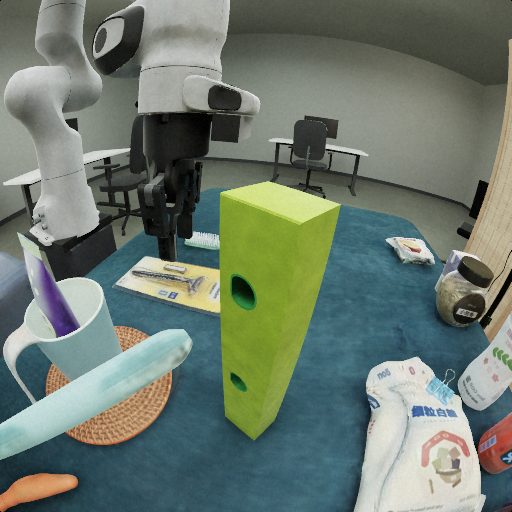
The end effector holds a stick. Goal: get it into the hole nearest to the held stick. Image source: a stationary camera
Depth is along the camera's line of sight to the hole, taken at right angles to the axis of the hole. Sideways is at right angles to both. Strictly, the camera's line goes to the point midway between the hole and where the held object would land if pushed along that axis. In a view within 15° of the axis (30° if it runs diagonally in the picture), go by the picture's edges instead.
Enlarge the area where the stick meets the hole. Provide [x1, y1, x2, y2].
[80, 210, 360, 490]
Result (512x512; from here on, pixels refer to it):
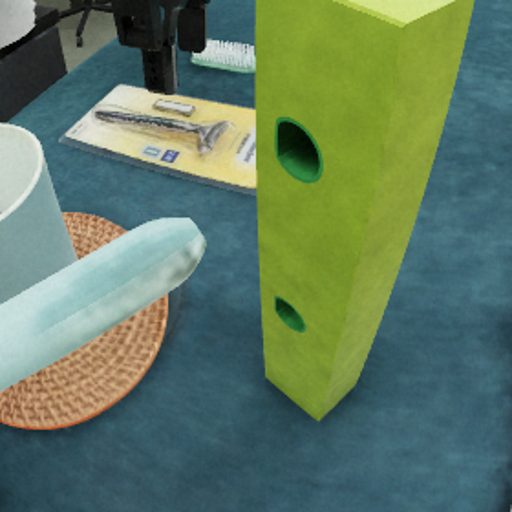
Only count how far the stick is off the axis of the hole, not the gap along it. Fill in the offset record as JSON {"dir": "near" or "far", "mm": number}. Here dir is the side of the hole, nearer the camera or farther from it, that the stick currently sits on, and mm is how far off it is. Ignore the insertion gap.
{"dir": "far", "mm": 3.2}
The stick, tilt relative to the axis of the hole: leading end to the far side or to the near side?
Near side
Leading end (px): (197, 231)
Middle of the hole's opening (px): (295, 150)
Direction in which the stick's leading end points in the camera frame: [0.74, -0.42, 0.52]
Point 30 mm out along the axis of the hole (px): (191, 215)
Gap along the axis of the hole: 29.7 mm
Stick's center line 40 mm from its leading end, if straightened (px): (32, 332)
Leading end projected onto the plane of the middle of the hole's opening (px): (297, 167)
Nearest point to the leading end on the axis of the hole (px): (192, 214)
